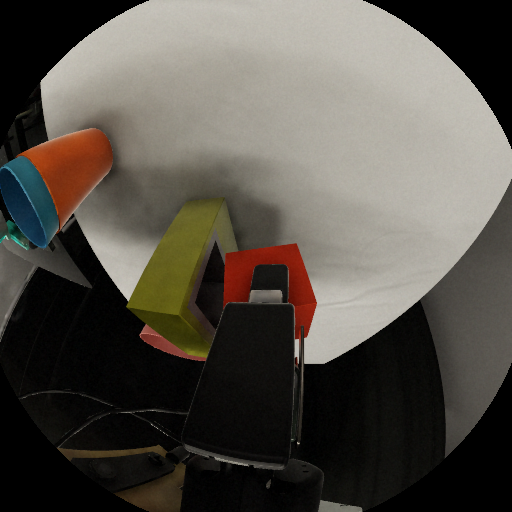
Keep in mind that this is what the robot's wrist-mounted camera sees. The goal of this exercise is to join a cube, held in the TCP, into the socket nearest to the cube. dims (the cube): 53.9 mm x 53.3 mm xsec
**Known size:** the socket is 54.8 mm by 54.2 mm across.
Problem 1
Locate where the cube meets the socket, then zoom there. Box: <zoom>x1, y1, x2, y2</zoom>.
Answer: <zoom>100, 210, 320, 430</zoom>
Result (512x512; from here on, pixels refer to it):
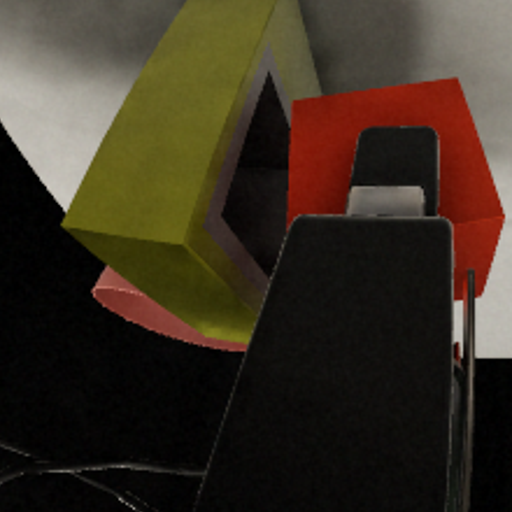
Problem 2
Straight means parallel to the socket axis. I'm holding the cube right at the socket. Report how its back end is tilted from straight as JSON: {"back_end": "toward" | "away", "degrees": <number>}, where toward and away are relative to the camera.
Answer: {"back_end": "away", "degrees": 6}
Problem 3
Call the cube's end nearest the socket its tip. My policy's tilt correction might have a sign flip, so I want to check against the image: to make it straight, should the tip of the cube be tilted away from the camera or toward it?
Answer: The tip should be tilted away from the camera.
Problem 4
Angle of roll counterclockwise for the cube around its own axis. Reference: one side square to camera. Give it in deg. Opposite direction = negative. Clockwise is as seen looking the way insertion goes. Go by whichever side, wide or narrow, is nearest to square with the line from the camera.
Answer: -33
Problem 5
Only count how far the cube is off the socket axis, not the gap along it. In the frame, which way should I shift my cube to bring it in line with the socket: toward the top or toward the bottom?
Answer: top
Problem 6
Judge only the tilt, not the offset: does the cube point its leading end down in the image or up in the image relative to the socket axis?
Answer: Down
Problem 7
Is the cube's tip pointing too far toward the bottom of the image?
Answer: Yes
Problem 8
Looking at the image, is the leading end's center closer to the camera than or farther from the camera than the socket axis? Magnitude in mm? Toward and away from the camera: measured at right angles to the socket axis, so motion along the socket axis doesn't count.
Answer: Farther, 2.4 mm
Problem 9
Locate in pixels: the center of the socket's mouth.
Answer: [273, 187]
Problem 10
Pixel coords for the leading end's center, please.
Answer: [308, 215]
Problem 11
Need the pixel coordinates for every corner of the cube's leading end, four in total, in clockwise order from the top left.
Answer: [291, 99], [322, 195], [326, 318], [286, 248]
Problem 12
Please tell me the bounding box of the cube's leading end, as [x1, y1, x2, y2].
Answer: [286, 99, 326, 318]
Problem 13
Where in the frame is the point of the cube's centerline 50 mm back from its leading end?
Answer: [460, 194]
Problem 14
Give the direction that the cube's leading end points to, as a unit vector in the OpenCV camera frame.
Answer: [-0.99, 0.14, 0.02]
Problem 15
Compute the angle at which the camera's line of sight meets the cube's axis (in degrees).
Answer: 80 degrees
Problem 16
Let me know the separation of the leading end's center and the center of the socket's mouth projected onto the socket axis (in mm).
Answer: 11.6 mm
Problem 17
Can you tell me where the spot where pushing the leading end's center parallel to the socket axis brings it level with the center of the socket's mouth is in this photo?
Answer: [275, 213]
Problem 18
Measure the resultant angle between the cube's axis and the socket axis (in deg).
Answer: 10 degrees
